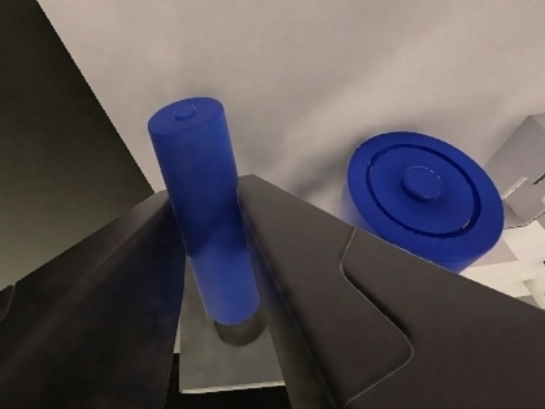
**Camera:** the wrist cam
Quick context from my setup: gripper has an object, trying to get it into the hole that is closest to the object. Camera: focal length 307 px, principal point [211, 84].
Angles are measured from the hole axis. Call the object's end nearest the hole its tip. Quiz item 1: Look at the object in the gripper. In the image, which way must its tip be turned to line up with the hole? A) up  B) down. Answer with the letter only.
A
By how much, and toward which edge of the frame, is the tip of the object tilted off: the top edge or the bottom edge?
22° toward the bottom edge
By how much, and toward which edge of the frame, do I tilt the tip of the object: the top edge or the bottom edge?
22° toward the top edge
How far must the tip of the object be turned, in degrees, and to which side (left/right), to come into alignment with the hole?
2 degrees, left
